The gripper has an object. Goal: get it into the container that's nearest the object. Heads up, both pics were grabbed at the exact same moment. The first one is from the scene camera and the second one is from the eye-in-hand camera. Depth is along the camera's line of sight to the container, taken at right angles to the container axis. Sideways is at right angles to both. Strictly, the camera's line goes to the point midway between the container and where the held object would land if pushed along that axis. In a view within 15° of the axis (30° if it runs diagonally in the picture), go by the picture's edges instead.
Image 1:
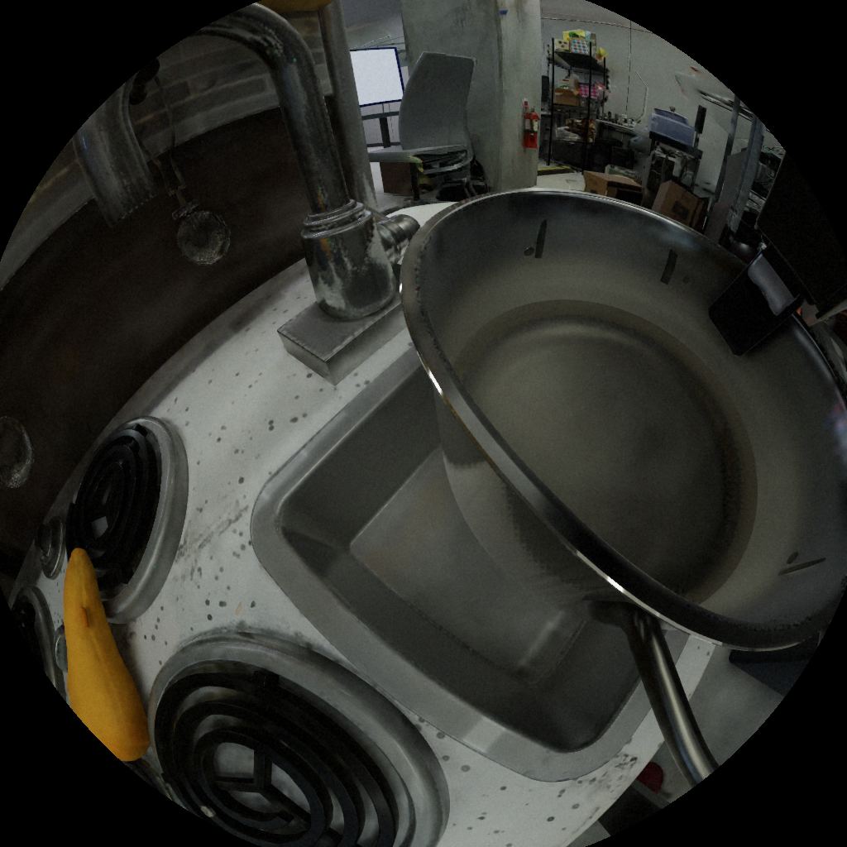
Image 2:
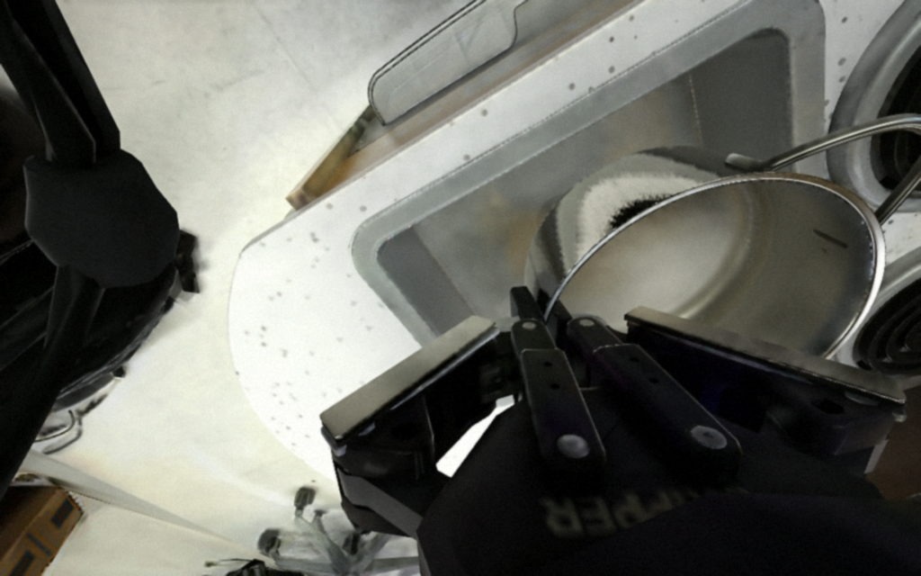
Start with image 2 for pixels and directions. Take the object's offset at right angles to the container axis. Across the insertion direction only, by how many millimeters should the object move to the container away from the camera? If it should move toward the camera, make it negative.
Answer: +11 mm
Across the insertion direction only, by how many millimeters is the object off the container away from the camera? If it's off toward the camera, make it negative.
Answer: -11 mm
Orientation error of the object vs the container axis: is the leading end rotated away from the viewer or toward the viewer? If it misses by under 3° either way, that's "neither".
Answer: neither
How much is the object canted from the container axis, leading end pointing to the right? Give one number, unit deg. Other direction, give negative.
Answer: 0
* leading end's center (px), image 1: (612, 442)
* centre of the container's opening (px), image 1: (572, 431)
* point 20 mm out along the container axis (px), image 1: (587, 404)
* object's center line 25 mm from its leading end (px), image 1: (646, 398)
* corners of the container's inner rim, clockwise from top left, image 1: (266, 518), (527, 270), (722, 373), (579, 759)
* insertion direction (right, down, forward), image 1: [0.08, 0.55, 0.83]
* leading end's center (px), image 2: (632, 258)
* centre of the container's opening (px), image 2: (594, 264)
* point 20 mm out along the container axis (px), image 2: (606, 282)
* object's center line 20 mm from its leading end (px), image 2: (649, 278)
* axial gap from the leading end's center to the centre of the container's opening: 27 mm
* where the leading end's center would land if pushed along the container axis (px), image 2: (612, 234)
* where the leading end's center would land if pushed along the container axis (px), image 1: (585, 474)
